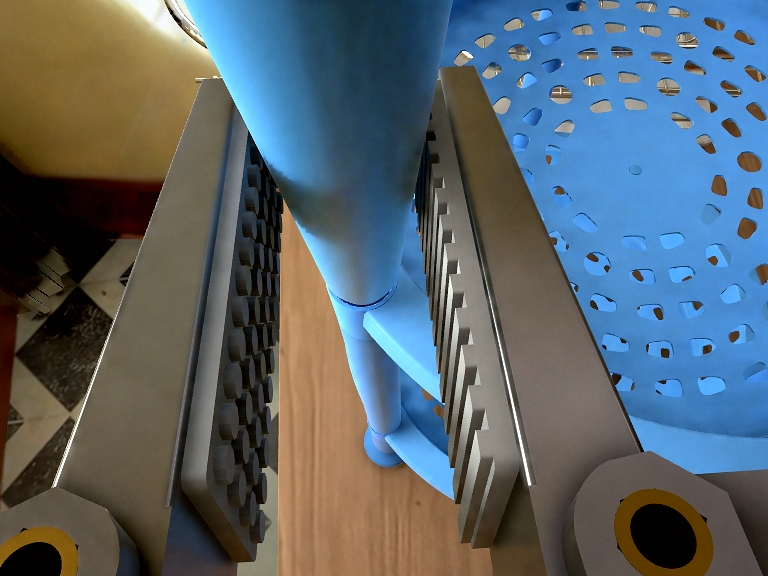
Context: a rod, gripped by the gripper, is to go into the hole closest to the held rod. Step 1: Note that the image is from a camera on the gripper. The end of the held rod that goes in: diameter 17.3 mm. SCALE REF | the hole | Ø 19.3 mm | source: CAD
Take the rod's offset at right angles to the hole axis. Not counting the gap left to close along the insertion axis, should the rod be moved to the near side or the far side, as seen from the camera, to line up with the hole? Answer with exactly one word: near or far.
far

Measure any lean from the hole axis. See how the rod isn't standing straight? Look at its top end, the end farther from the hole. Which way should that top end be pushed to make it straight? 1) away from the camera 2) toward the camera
1

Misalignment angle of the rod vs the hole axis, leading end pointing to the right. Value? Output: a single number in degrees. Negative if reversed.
-0.2

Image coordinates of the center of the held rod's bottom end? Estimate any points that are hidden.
(362, 277)

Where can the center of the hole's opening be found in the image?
(362, 277)

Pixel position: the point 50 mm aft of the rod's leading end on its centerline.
(356, 238)

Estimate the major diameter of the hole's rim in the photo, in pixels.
62 px

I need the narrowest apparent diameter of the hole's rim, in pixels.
57 px

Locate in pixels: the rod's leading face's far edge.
(357, 249)

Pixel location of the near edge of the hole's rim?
(366, 306)

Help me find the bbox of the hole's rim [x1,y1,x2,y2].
[331, 249, 393, 306]

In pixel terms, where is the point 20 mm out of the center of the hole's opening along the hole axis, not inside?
(357, 249)

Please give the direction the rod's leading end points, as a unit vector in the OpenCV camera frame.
[-0.01, 0.16, 0.99]

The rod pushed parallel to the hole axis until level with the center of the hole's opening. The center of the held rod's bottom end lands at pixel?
(363, 284)

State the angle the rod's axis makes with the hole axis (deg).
13.7°
